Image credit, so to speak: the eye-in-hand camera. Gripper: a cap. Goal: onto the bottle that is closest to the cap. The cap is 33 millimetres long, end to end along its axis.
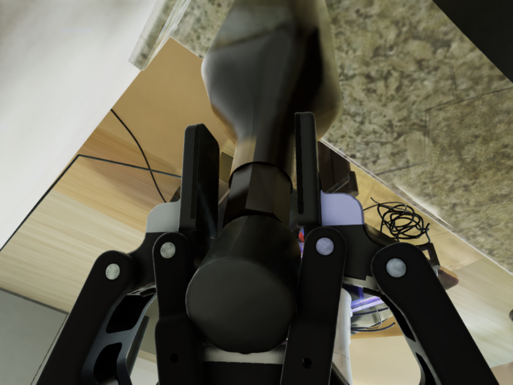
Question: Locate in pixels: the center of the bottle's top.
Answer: [254, 232]
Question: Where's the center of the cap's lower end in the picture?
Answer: [257, 253]
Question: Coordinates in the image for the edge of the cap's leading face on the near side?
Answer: [265, 214]
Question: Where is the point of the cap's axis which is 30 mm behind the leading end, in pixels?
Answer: [240, 305]
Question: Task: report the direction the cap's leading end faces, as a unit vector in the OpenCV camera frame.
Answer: [0.16, -0.32, 0.93]
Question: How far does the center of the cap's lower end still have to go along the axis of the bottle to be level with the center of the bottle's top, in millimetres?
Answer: 7.6 mm
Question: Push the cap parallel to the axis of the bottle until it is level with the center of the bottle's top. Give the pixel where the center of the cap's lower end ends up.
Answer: [259, 237]
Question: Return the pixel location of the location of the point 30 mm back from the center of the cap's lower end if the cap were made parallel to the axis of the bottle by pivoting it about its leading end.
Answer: [248, 335]
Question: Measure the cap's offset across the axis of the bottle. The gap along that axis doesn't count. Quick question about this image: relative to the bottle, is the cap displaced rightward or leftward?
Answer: It's displaced rightward.
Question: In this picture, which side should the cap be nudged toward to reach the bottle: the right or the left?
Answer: It should be nudged toward the left.
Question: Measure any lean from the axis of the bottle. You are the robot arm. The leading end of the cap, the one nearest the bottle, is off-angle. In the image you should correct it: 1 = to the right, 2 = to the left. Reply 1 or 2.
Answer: 2
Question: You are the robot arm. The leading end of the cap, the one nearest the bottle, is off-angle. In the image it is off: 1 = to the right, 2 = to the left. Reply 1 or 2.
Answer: 1
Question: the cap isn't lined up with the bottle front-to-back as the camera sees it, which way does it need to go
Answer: forward, toward the camera
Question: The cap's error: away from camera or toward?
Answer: Away from the camera.
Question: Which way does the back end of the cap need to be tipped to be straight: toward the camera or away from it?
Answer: The back end needs to be tipped away from the camera.
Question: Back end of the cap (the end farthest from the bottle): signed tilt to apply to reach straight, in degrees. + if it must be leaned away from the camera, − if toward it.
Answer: 23°
